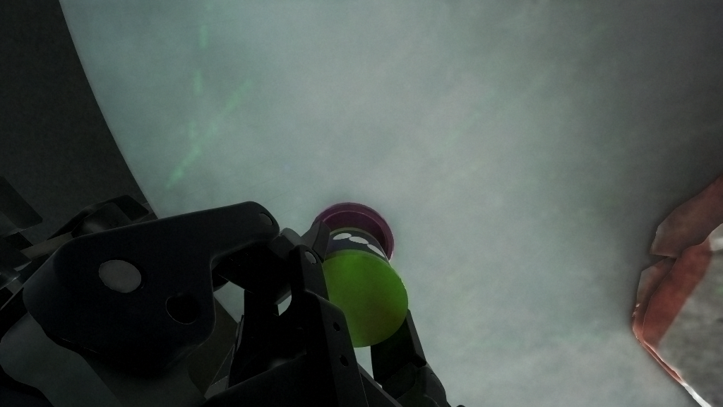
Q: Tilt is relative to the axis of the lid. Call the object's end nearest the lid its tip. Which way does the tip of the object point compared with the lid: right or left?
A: Left
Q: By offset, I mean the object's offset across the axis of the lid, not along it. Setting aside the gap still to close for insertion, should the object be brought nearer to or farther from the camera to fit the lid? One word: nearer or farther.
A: nearer
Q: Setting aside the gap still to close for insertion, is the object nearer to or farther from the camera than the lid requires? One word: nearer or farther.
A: farther
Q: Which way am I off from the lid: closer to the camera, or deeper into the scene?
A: Deeper into the scene.
